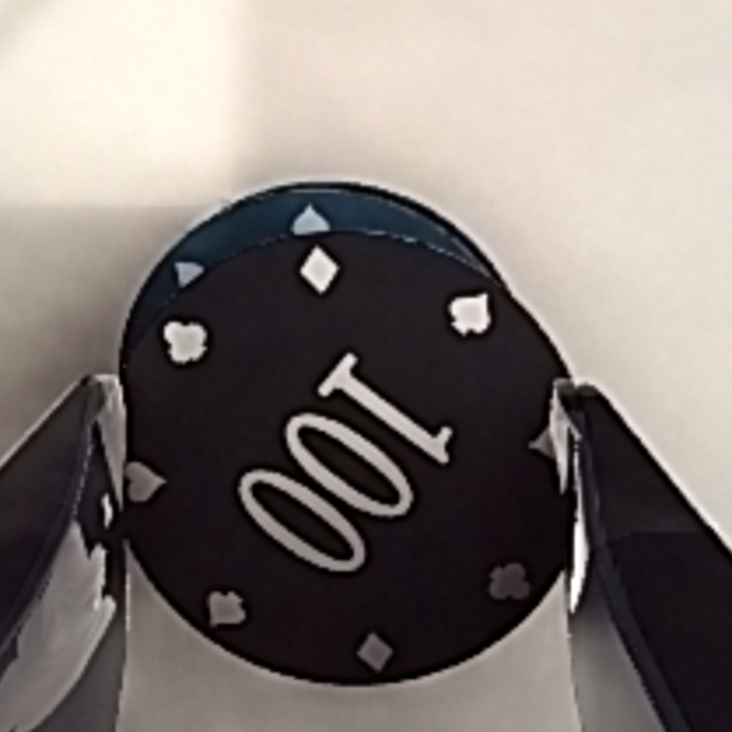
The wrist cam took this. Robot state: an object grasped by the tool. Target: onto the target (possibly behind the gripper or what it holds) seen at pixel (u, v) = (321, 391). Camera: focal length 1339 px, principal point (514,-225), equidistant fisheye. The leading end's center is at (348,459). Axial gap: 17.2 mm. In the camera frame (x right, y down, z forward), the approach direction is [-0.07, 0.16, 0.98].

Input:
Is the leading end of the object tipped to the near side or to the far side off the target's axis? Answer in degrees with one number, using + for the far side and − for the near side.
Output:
7

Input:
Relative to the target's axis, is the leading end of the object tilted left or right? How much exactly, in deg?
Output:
right, 2°
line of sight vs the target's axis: 18°
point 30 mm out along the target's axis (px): (291,508)
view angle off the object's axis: 13°
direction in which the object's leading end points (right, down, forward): [-0.06, 0.29, 0.95]
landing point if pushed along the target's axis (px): (358,398)
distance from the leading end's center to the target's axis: 3 mm
